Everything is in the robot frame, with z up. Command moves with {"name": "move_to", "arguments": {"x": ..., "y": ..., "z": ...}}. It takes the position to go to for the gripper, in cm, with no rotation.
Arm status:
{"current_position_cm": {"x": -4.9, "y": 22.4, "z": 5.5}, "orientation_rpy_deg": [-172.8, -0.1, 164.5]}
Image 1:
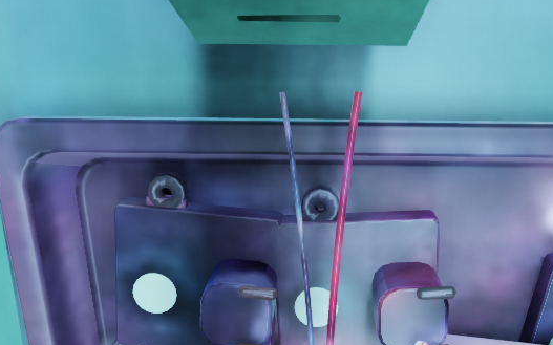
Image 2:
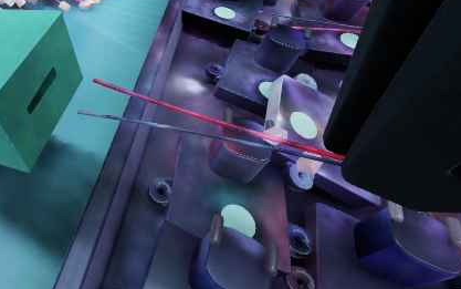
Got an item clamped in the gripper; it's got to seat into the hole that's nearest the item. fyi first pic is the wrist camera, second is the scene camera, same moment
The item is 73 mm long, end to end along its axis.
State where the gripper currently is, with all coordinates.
{"x": -4.9, "y": 22.4, "z": 5.5}

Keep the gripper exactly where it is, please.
{"name": "move_to", "arguments": {"x": -4.9, "y": 22.4, "z": 5.5}}
